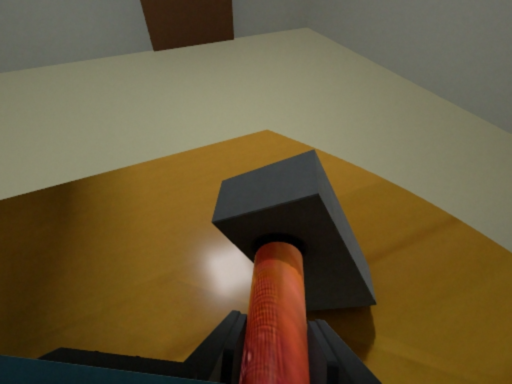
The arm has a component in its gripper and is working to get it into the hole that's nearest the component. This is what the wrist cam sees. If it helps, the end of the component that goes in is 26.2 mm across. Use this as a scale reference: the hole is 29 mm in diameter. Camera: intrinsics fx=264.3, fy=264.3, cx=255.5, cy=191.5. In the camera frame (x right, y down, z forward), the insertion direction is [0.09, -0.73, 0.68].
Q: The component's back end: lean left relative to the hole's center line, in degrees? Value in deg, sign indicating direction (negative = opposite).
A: -0.8
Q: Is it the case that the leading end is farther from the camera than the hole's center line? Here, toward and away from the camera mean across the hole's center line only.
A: yes
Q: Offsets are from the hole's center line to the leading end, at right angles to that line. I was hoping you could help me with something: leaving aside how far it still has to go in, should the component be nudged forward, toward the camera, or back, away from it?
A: forward
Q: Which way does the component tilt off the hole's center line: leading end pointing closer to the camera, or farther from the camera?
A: farther
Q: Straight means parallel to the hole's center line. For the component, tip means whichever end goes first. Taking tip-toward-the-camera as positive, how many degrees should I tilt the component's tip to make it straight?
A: 12.6 degrees
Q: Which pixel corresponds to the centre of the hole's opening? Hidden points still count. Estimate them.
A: [279, 248]
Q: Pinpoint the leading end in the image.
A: [278, 258]
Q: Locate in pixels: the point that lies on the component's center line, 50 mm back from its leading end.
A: [276, 355]
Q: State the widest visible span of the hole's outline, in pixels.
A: 53 px
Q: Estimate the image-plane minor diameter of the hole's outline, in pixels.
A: 28 px
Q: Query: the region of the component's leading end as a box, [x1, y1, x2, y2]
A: [255, 241, 302, 273]
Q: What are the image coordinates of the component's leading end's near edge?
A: [279, 241]
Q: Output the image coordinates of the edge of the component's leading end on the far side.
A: [278, 273]
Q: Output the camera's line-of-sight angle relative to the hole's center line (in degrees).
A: 58.9°
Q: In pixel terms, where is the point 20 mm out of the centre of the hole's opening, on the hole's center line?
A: [277, 284]
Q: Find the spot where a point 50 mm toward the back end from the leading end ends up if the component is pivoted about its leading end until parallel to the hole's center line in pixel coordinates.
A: [274, 364]
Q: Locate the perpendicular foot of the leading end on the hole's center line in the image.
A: [278, 254]
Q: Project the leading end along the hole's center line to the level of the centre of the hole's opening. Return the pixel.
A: [278, 252]
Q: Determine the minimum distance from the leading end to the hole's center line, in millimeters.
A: 4.3 mm
